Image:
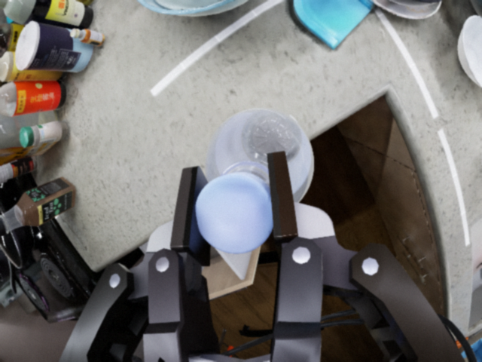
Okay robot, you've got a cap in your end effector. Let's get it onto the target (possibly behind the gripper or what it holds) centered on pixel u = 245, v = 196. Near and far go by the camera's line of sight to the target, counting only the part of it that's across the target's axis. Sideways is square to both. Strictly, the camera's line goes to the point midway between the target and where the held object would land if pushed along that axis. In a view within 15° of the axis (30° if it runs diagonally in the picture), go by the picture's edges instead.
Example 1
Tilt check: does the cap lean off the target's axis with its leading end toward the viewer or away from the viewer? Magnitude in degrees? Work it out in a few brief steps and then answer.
If it were straight, the cap would be seen about 26° from end-on
It's seen about 13° from end-on
Its tail end leans 26 - 13 = 13° toward the viewer, so its leading end points away from the viewer
Final answer: away, 13°
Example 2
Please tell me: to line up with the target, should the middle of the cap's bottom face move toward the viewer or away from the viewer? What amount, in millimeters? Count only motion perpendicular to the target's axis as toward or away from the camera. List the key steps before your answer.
Leading end at [240, 206], target at [245, 196]
Gap along the axis ≈ 6.0 mm
Pushed straight on, it lands at [243, 201]
Its miss has a component of 5.9 px away from the viewer
Scale that way ≈ 2.01 px/mm
Offset = 5.9 / 2.01 = 2.9 mm
Final answer: toward, 2.9 mm
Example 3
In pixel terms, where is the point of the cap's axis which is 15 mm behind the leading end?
[234, 213]
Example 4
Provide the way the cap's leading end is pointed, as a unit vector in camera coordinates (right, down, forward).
[0.15, -0.06, 0.99]
